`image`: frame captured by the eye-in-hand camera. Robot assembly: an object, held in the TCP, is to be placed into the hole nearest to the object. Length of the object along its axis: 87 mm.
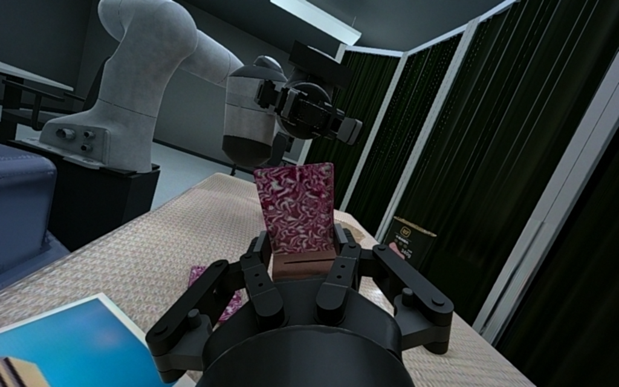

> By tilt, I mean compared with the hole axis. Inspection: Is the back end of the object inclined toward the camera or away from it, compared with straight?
The back end is inclined 7.6° away from the camera.
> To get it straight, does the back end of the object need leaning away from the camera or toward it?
Toward the camera
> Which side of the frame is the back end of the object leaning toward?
Left
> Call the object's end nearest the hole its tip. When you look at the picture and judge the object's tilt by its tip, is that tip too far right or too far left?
The tip is too far right.
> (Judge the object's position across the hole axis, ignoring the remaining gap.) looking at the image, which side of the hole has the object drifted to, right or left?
left
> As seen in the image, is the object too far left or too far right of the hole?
Too far left
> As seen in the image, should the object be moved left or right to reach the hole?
Right
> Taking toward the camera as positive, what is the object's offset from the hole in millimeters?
-1.7 mm
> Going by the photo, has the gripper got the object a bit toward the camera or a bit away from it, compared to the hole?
A bit away from the camera, 1.7 mm.
